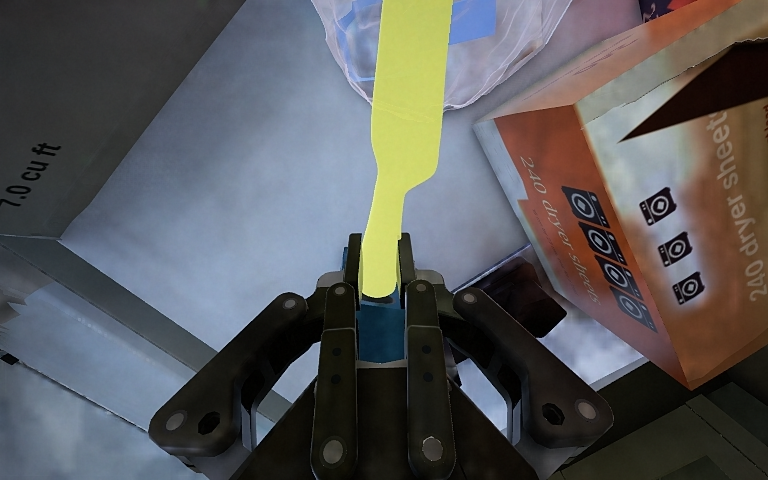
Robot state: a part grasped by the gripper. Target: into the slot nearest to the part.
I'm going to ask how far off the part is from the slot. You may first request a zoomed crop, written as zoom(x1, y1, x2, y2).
zoom(320, 200, 470, 350)
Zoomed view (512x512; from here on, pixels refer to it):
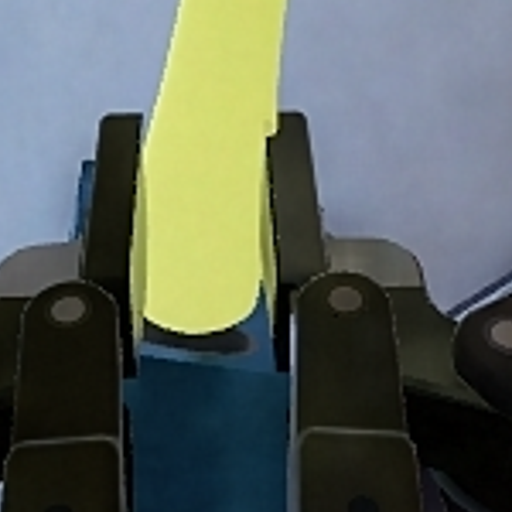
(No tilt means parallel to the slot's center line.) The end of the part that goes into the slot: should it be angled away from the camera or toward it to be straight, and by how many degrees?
Toward the camera, 28°
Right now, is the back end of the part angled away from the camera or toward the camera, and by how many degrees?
Toward the camera, 28 degrees
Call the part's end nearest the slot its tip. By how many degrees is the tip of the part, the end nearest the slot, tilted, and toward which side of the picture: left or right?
2° to the right
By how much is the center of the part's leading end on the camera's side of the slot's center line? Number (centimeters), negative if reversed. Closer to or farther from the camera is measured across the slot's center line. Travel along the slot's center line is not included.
0.15
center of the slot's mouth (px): x=178, y=331
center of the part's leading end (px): x=190, y=327
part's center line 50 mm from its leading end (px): x=218, y=160
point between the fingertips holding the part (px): x=205, y=157
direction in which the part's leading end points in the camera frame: [-0.11, 0.67, 0.74]
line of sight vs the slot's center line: 59°
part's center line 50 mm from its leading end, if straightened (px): x=249, y=86
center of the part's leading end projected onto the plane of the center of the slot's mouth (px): x=188, y=337
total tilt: 28°
